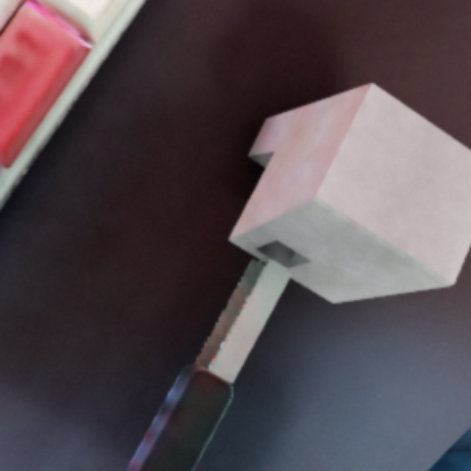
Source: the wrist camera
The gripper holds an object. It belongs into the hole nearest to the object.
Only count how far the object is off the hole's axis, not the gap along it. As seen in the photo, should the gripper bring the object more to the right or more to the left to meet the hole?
It should bring it more to the right.
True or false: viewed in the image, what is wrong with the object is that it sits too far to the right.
False
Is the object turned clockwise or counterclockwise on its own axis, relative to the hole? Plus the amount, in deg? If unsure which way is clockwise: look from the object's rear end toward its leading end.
clockwise, 4°
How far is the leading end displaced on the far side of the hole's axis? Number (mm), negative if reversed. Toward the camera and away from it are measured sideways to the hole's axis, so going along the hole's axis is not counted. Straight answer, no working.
2.0
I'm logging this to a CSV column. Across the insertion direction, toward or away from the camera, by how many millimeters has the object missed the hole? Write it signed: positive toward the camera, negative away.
-2.0
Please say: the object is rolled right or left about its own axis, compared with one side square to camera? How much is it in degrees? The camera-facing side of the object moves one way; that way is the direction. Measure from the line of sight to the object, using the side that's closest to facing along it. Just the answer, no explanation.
right, 19°
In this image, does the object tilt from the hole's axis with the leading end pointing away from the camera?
no
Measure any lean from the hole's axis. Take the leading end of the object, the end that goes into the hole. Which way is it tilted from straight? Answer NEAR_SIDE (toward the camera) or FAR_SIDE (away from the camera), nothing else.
NEAR_SIDE
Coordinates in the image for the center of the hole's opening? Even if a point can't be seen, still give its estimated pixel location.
[282, 254]
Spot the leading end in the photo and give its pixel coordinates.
[272, 264]
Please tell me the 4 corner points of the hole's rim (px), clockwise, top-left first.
[254, 248], [277, 240], [312, 261], [287, 268]
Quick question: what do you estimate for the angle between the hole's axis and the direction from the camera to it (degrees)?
73°
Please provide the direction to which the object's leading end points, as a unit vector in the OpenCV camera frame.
[0.48, -0.86, 0.18]
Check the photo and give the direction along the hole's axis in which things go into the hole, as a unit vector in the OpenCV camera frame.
[0.45, -0.85, 0.29]
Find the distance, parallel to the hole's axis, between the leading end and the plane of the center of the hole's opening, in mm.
2.3 mm
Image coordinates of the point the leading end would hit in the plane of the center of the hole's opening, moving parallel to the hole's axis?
[277, 255]
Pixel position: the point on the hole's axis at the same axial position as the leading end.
[278, 264]
